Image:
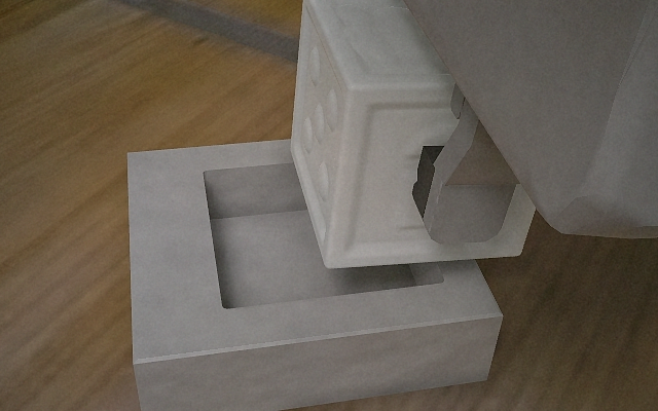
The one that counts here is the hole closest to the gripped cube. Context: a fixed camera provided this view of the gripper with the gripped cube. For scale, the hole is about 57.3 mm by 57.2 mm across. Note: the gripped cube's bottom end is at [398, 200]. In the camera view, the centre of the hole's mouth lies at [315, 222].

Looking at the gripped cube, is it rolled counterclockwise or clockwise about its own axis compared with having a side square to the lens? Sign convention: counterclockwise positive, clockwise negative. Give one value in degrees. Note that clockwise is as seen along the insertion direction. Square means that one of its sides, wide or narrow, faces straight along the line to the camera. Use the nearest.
+22
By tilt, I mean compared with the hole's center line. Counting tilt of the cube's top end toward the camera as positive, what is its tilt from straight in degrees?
-2°
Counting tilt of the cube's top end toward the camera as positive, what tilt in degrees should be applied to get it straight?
2°
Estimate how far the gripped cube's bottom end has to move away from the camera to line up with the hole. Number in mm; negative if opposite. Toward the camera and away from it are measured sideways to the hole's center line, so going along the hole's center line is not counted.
-9.7
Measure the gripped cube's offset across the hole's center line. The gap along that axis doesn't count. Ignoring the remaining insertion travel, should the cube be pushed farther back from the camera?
No.
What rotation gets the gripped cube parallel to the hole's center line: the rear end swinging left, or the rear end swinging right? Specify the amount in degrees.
Left, 3 degrees
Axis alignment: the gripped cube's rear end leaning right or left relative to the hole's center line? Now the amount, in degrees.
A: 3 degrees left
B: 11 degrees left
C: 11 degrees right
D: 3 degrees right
D
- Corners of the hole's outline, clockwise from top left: [202, 170], [388, 154], [445, 282], [222, 309]
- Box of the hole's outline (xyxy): [202, 154, 445, 309]
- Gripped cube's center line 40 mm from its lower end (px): [422, 76]
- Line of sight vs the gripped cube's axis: 53 degrees
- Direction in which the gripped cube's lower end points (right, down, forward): [-0.10, 0.78, 0.61]
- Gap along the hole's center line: 2.4 mm
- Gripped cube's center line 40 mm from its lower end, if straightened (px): [413, 77]
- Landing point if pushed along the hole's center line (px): [397, 207]
